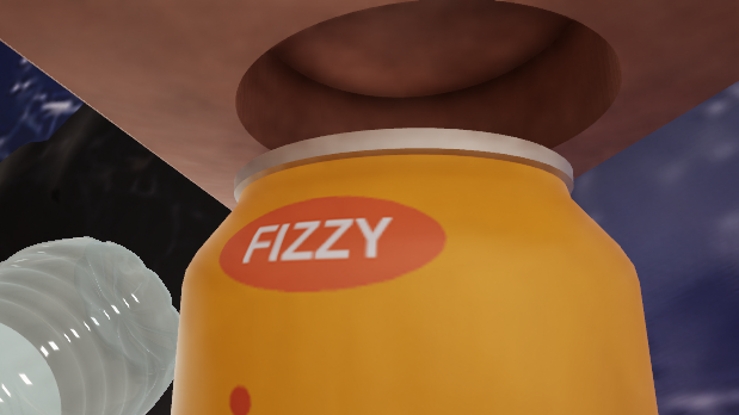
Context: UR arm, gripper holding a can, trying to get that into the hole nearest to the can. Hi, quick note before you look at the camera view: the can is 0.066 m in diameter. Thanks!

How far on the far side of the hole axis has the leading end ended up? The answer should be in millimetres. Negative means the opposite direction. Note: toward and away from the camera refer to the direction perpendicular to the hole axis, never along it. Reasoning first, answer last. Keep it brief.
Leading end at (397,191), hole at (417,125)
Gap along the axis ≈ 14.9 mm
Pushed straight in, it lands at (395,112)
Its miss has a component of 14.0 px toward the camera
Scale that way ≈ 2.34 px/mm
Offset = 14.0 / 2.34 = 6.0 mm
Answer: -6.0
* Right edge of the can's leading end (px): (562,186)
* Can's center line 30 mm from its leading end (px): (401,375)
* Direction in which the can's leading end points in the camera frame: [0.00, -0.98, 0.21]
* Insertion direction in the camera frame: [0.00, -0.98, 0.22]
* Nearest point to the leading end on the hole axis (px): (419,199)
